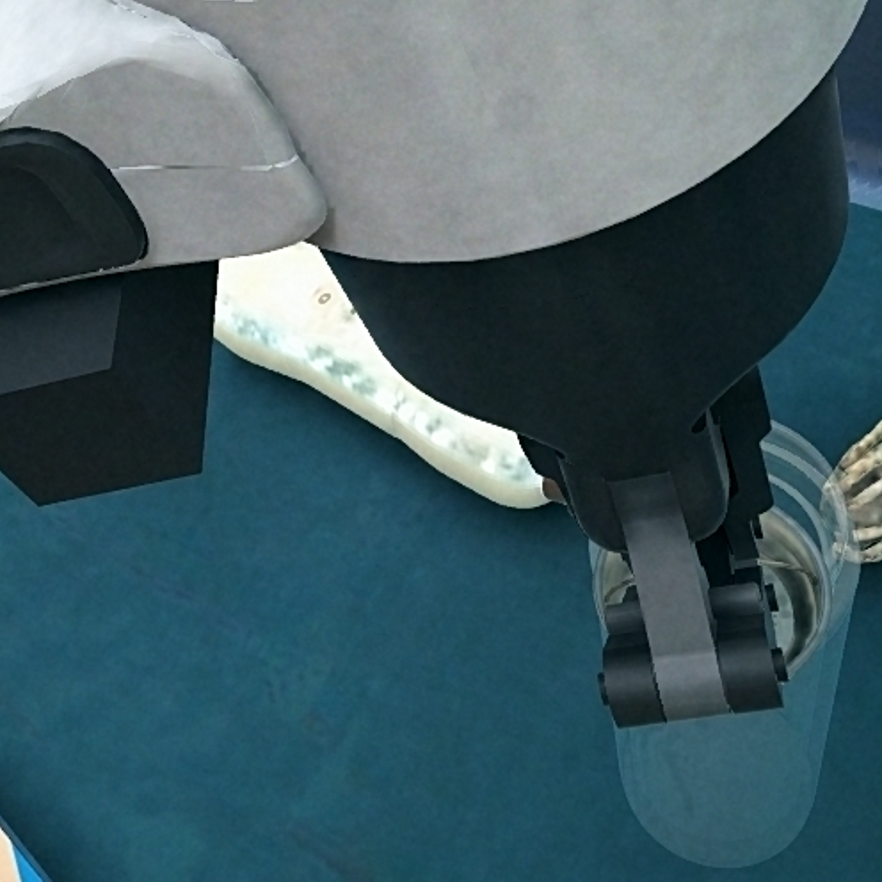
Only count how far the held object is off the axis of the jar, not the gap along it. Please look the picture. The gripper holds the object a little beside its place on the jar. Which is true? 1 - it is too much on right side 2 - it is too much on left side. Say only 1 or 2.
2
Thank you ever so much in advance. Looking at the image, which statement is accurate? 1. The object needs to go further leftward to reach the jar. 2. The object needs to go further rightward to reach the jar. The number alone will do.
2
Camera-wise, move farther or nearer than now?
Farther
